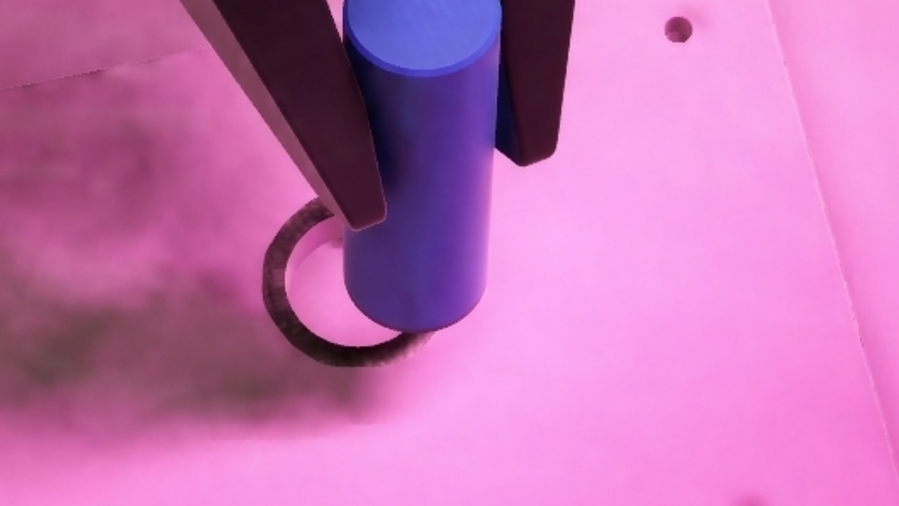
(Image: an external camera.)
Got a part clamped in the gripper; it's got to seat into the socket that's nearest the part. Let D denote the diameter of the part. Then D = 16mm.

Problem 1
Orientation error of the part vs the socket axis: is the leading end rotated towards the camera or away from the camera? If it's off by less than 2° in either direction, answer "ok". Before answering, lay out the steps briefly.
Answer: Leading end at x=415, y=274
30 mm back along its center line: x=419, y=119
If it were straight, that would be at x=412, y=168
The difference has a component of 50.7 px away from the camera
At about 8.8 px/mm, that's 50.7 / 8.8 = 5.8 mm
Its back end leans asin(5.8 / 30) = 11° that way, so its leading end points towards the camera
Final answer: Towards
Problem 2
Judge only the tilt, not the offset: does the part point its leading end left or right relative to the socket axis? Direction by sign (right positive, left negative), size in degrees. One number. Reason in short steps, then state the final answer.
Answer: Leading end at x=415, y=274
30 mm back along its center line: x=419, y=119
If it were straight, that would be at x=412, y=168
The difference has a component of 8.9 px right
At about 9.58 px/mm, that's 8.9 / 9.58 = 0.9 mm
Its back end leans asin(0.9 / 30) = 2° that way, so its leading end points left
Final answer: -2
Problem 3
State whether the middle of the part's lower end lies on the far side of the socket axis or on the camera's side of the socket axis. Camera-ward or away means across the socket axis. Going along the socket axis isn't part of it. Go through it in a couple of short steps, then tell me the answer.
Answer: Leading end at x=415, y=274, socket at x=358, y=277
Gap along the axis ≈ 20.2 mm
Pushed straight in, it lands at x=417, y=338
Its miss has a component of 63.4 px towards the camera
Scale that way ≈ 8.06 px/mm
Offset = 63.4 / 8.06 = 7.9 mm
Final answer: Camera's side
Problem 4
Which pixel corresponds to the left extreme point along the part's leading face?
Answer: x=343, y=276
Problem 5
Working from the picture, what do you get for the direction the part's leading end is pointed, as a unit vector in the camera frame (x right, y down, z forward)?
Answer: [0.02, 0.55, 0.84]
